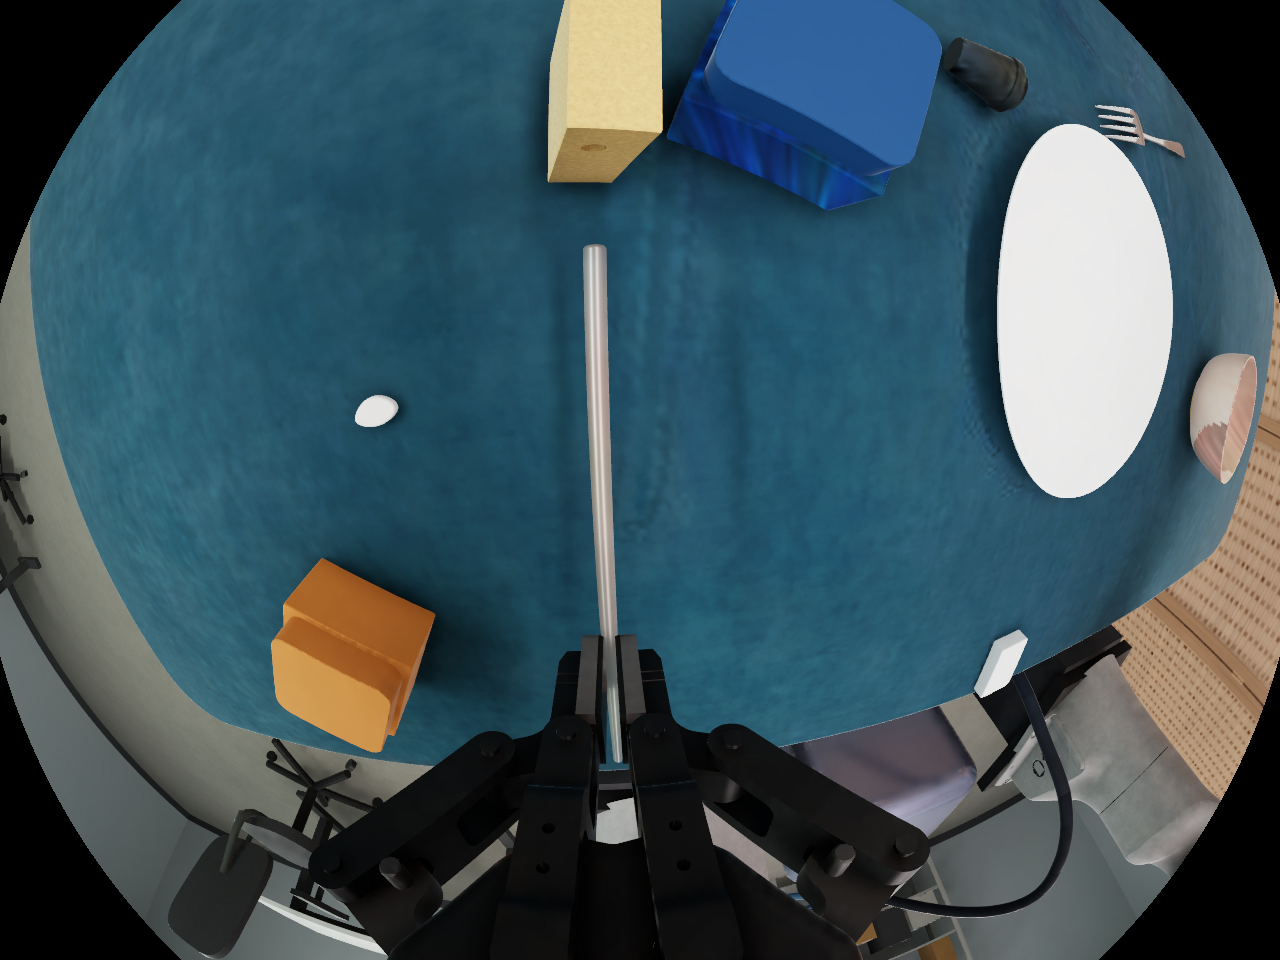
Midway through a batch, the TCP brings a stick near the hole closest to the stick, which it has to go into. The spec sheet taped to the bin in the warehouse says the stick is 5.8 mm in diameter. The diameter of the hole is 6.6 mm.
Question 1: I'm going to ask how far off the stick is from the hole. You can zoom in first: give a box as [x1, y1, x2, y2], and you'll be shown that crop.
[470, 90, 750, 370]
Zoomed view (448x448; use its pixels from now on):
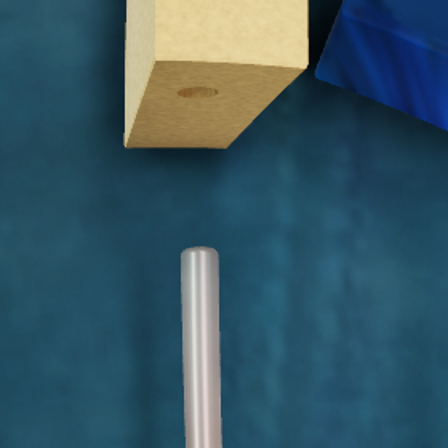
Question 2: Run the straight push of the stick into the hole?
Not yet. Swing the stick's tail end 7° farther from the camera, pivoting on its leading end. Shift the stick 2 mm farther from the camera. Then guide it straight in.
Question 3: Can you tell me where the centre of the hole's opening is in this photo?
[197, 92]
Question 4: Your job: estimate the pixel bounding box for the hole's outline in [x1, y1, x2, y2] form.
[176, 86, 218, 98]
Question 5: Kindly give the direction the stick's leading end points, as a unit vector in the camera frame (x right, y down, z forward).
[-0.02, -0.95, -0.30]
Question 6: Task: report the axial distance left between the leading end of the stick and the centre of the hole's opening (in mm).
27 mm
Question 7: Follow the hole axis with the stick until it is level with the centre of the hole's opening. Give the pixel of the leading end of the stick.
[199, 89]
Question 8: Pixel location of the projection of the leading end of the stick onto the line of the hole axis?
[198, 250]
